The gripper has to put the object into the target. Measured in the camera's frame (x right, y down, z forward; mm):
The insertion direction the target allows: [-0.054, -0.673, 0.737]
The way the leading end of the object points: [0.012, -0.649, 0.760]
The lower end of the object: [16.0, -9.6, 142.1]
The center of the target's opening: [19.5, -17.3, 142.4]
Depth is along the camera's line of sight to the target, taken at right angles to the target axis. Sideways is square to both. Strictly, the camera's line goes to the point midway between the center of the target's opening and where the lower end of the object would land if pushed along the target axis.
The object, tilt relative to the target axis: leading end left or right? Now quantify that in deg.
3.1° right
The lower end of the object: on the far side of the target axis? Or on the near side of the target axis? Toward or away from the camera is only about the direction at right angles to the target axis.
far side
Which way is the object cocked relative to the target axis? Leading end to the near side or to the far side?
far side
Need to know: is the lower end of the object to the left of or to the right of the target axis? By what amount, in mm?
5 mm left
